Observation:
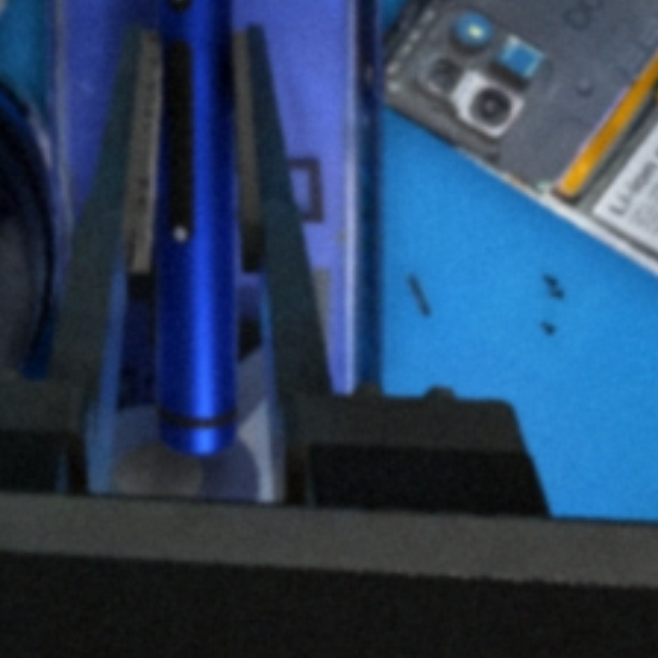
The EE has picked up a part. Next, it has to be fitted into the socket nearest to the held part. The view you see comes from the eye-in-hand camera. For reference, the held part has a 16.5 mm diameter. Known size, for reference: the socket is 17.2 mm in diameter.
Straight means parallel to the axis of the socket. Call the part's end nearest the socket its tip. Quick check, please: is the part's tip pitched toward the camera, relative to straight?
Yes
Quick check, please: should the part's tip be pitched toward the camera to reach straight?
No
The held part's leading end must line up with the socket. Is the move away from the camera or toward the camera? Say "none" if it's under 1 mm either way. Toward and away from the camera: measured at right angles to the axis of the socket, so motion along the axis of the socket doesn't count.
Toward
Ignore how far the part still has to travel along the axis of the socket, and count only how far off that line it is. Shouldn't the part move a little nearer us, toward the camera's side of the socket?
Yes
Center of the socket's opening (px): [159, 473]
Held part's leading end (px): [197, 440]
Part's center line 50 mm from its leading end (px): [195, 182]
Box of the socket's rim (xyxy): [115, 441, 202, 508]
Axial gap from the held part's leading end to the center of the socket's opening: 4.2 mm
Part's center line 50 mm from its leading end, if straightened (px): [194, 203]
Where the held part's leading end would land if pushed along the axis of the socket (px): [197, 459]
